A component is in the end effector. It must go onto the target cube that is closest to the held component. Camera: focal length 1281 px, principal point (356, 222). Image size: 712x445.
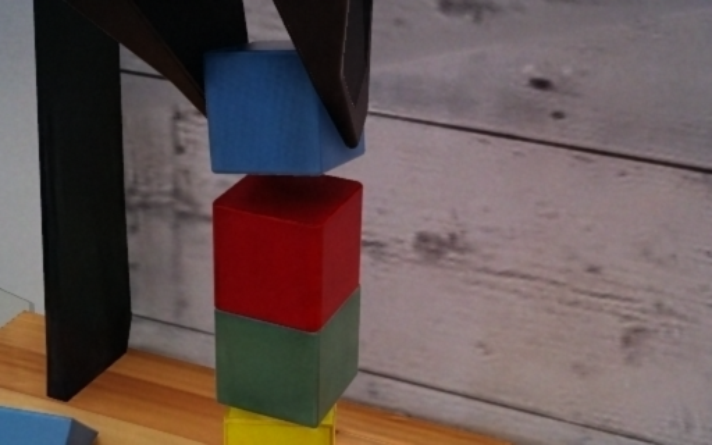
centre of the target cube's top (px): (289, 192)
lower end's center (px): (290, 164)
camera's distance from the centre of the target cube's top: 31.6 cm
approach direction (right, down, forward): [-0.03, 0.90, 0.44]
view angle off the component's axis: 80°
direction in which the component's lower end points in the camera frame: [0.05, 0.98, 0.21]
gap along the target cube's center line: 7.4 mm
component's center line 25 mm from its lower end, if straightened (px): (291, 67)
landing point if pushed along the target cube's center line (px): (289, 192)
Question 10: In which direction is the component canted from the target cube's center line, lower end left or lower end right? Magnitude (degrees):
right, 4°
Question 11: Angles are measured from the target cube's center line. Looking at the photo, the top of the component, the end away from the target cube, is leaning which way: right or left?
left
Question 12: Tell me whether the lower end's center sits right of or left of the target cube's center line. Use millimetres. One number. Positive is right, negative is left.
0.2
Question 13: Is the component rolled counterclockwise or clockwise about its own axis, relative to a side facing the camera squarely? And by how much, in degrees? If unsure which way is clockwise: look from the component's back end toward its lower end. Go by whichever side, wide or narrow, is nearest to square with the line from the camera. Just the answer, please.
clockwise, 25°
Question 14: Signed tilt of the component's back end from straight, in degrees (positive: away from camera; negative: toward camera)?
+14°
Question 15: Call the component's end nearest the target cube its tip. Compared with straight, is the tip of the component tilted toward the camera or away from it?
The tip is tilted 14° toward the camera.
